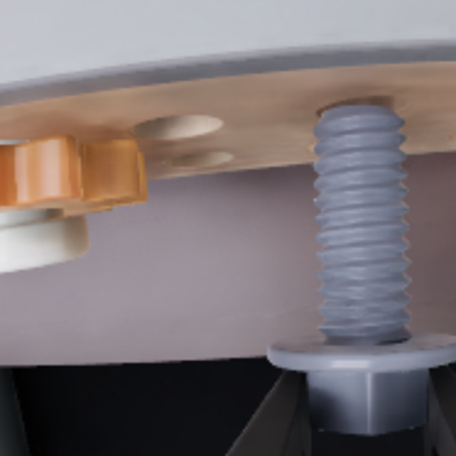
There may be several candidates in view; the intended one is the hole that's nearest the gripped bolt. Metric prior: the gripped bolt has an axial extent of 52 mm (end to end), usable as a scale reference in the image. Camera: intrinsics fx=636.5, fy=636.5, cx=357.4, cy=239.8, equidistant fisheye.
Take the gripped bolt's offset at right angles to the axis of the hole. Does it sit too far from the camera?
No.
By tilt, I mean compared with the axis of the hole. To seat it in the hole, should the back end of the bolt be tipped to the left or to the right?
right
